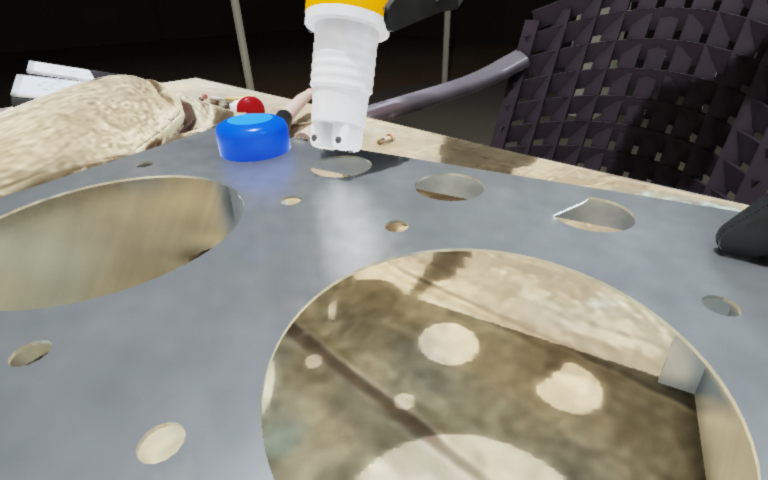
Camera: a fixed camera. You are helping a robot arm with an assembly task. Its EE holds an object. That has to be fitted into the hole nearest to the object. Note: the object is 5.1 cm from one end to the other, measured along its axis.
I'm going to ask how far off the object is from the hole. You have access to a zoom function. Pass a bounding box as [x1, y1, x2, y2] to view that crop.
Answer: [180, 0, 450, 270]
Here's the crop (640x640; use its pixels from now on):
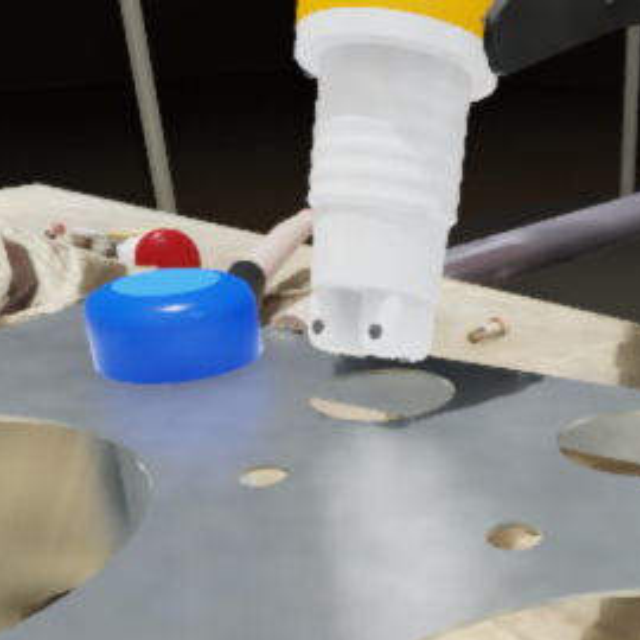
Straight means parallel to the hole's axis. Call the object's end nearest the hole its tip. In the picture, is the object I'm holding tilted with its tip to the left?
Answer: Yes
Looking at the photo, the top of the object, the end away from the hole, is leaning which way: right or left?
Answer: right
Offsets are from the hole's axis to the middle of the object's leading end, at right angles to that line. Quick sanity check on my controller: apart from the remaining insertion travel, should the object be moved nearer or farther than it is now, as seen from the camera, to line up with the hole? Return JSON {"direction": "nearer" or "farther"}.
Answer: {"direction": "farther"}
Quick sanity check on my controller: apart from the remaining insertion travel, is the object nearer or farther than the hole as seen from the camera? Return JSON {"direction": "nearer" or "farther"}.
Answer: {"direction": "nearer"}
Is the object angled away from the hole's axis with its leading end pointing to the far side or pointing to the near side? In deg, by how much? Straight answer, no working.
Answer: near side, 20°
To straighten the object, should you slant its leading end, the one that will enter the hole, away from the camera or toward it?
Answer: away
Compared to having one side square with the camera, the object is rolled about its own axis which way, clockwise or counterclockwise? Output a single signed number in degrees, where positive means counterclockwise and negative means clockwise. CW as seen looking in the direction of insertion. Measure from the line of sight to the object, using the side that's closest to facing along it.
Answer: -33
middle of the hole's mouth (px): (382, 393)
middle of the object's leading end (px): (368, 357)
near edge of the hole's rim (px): (384, 420)
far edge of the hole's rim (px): (379, 369)
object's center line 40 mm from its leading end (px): (398, 54)
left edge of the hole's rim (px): (309, 398)
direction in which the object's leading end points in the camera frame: [-0.12, 0.98, 0.16]
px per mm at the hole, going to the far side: 2.4
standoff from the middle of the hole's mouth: 8 mm
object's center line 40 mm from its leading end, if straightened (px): (340, 34)
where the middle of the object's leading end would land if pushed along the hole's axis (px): (372, 409)
